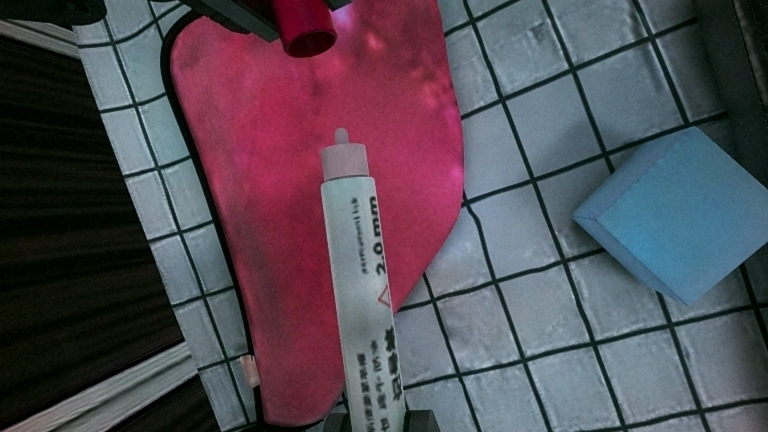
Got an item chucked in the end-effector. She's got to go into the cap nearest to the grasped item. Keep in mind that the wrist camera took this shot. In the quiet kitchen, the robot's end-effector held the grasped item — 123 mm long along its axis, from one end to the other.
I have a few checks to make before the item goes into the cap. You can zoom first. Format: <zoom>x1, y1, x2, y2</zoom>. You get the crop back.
<zoom>110, 0, 530, 420</zoom>
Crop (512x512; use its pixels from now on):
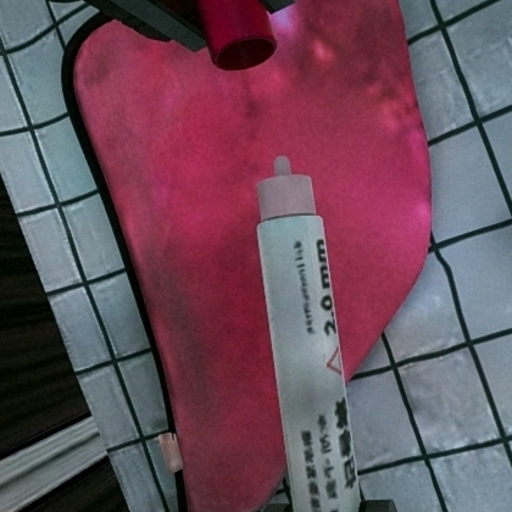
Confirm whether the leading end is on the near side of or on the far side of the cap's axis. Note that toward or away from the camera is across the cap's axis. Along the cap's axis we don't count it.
Near side
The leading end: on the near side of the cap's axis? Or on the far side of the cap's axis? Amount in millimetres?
Near side, 4.5 mm
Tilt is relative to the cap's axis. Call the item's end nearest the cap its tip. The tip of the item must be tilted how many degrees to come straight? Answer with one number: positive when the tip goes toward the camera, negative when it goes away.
+2°
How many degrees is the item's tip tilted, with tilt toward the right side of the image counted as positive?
10°
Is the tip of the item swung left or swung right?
It's swung right.
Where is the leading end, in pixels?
[280, 155]
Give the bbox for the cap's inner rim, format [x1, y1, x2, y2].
[217, 38, 273, 69]
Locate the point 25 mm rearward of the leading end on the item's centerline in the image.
[295, 263]
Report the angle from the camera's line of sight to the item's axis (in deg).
74°
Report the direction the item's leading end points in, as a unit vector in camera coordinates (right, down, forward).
[-0.14, -0.99, 0.04]
